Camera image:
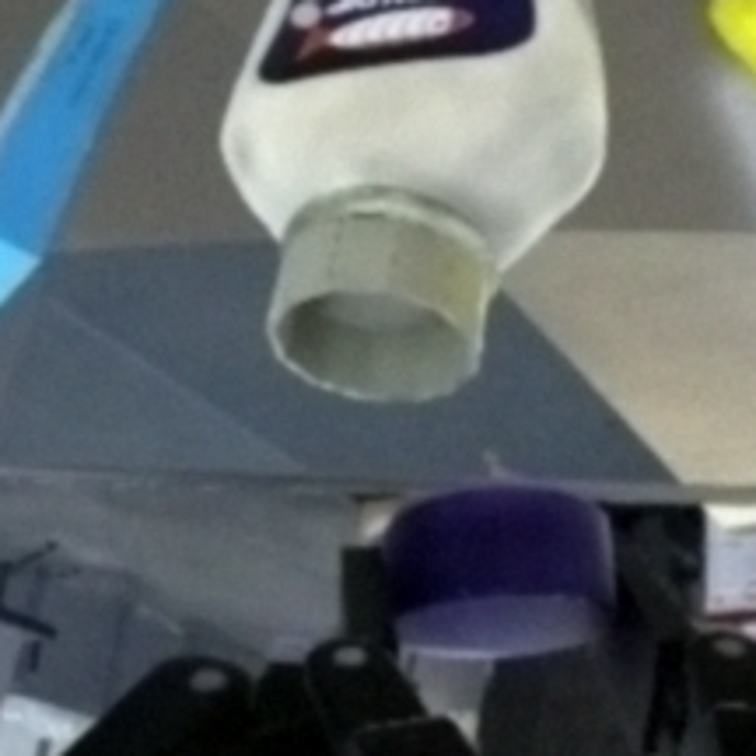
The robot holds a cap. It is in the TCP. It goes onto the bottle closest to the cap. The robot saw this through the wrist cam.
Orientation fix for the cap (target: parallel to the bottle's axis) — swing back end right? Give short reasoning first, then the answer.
Leading end at (493, 533)
10 mm back along its center line: (496, 587)
If it were straight, that would be at (487, 587)
The difference has a component of 9.3 px right
At about 5.79 px/mm, that's 9.3 / 5.79 = 1.6 mm
Its back end leans asin(1.6 / 10) = 9° that way, so its leading end points left
Answer: no

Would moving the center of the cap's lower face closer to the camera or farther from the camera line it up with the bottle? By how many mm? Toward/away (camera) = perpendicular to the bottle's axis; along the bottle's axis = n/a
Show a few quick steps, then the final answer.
Leading end at (493, 533), bottle at (373, 349)
Gap along the axis ≈ 22.0 mm
Pushed straight on, it lands at (503, 423)
Its miss has a component of 56.3 px farther from the camera
Scale that way ≈ 2.83 px/mm
Offset = 56.3 / 2.83 = 19.9 mm
Answer: closer, 19.9 mm

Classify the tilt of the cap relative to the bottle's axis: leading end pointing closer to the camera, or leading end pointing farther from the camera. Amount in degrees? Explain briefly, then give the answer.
Leading end at (493, 533)
10 mm back along its center line: (496, 587)
If it were straight, that would be at (487, 587)
The difference has a component of 0.2 px closer to the camera
At about 1.89 px/mm, that's 0.2 / 1.89 = 0.1 mm
Its back end leans asin(0.1 / 10) = 1° that way, so its leading end points farther from the camera
Answer: farther, 1°
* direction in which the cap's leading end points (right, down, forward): [0.01, -0.89, 0.46]
